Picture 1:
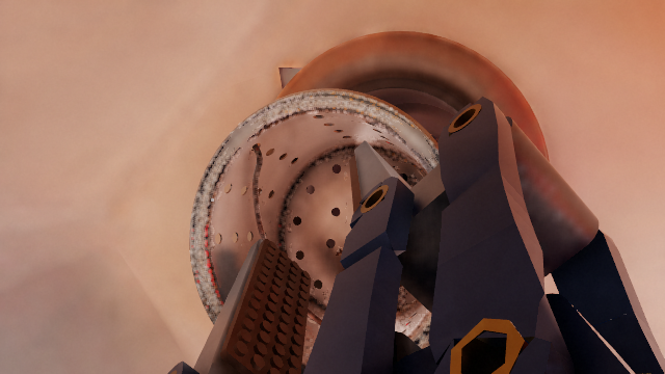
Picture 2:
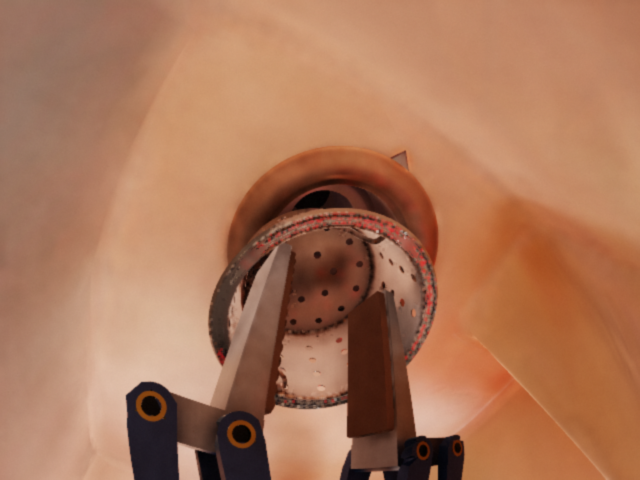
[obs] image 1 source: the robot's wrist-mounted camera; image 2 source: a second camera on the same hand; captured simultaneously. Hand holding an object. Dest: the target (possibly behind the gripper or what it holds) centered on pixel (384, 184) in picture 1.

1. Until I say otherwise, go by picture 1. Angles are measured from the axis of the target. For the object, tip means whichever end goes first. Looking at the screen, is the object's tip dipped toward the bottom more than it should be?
Yes

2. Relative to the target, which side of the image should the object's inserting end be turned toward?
Left

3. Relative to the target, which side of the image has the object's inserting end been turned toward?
Right

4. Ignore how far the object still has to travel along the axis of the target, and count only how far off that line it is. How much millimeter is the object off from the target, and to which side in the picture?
5 mm to the left

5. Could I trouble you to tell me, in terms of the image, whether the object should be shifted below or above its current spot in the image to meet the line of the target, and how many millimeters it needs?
Above, 16 mm
